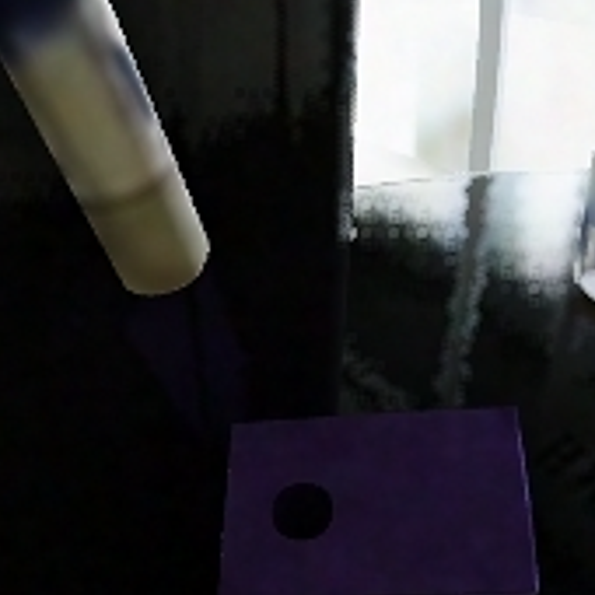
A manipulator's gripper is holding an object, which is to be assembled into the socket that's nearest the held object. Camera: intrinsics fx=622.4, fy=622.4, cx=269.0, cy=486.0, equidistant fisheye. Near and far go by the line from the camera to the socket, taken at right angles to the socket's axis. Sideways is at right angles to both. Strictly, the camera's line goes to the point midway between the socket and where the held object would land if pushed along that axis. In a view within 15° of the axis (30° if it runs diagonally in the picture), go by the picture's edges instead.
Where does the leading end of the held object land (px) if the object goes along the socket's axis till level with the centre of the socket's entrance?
(275,481)
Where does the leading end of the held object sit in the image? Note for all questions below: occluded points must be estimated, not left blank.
(169,270)
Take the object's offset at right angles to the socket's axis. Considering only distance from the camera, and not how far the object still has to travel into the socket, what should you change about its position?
Move it closer to the camera
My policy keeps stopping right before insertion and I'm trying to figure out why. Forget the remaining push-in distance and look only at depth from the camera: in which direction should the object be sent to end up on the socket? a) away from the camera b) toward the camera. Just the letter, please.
b
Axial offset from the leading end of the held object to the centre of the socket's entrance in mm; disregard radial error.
39.9 mm
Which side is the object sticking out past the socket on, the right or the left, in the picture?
left
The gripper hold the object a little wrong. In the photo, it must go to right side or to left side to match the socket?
Right side
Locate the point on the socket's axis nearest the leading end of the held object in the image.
(208,304)
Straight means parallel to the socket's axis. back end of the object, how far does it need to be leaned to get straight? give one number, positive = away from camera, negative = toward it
-5°
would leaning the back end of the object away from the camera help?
no
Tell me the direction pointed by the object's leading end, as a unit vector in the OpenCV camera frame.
[0.24, 0.49, 0.84]
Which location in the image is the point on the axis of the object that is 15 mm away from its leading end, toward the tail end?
(93,111)
